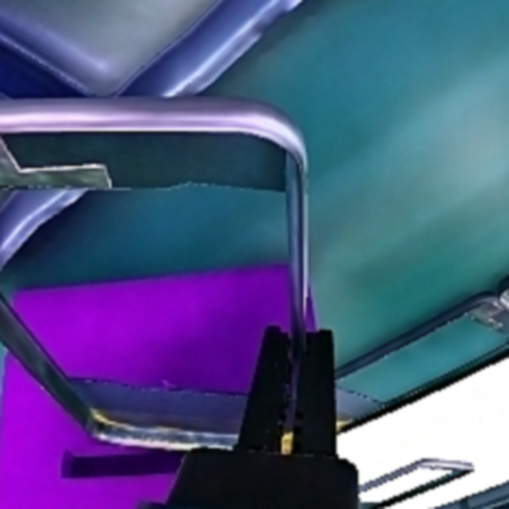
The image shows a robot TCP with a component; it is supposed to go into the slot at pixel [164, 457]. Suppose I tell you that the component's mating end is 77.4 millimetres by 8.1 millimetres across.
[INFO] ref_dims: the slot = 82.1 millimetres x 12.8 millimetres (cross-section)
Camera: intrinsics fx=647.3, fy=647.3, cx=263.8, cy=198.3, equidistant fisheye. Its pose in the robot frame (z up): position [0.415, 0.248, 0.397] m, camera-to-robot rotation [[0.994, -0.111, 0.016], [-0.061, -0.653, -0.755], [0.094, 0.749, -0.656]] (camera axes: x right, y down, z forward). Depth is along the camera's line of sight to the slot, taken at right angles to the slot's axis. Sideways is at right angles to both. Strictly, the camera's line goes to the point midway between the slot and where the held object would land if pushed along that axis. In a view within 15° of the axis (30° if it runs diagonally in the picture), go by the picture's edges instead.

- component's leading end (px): (197, 442)
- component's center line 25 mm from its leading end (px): (186, 421)
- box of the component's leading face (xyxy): [108, 425, 291, 457]
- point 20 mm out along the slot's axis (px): (153, 440)
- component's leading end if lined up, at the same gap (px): (159, 450)
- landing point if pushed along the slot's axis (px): (201, 449)
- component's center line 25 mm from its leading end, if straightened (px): (186, 417)
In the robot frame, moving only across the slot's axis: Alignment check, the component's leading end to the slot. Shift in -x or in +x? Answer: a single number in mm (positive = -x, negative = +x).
14
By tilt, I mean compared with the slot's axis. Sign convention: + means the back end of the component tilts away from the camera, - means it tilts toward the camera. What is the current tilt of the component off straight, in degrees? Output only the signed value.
-3
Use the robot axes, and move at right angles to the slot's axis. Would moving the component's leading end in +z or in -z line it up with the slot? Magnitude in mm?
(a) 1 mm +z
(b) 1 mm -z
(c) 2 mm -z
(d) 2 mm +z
d
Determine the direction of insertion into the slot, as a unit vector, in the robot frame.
[0.00, -1.00, 0.00]
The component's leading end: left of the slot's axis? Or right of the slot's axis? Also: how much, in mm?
14 mm right
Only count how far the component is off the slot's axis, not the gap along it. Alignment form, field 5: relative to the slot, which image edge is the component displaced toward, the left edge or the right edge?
Right edge
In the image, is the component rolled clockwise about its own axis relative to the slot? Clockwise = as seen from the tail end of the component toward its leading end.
yes
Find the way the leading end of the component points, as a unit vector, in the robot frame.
[0.00, -1.00, -0.06]
